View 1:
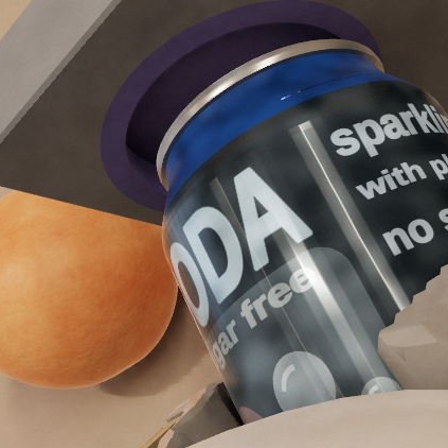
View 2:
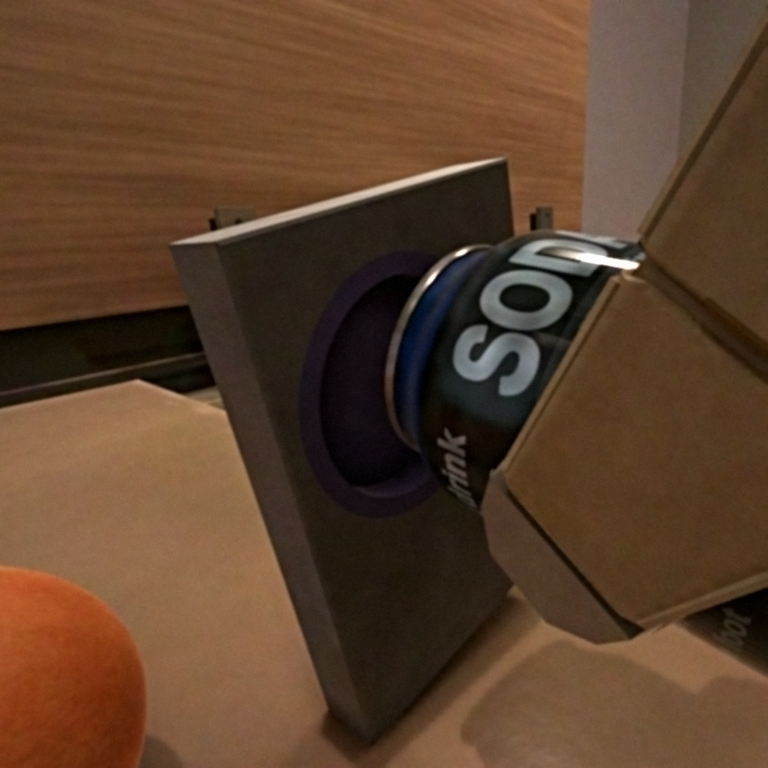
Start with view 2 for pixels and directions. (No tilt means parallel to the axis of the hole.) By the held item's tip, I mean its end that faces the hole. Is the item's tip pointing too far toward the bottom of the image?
No

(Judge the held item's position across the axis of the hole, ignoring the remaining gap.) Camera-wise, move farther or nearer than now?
Nearer

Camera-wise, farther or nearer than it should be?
Farther

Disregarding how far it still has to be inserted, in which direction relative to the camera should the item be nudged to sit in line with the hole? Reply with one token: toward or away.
toward

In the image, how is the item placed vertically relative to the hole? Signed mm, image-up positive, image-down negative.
+11 mm

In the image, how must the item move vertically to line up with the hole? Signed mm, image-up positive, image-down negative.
-11 mm

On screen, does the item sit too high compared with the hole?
Yes

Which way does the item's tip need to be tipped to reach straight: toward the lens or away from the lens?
Away from the lens, by 2°.

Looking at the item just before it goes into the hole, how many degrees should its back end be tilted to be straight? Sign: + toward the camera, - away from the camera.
+2°

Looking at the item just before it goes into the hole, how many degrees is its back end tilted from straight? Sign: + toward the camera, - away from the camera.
-2°
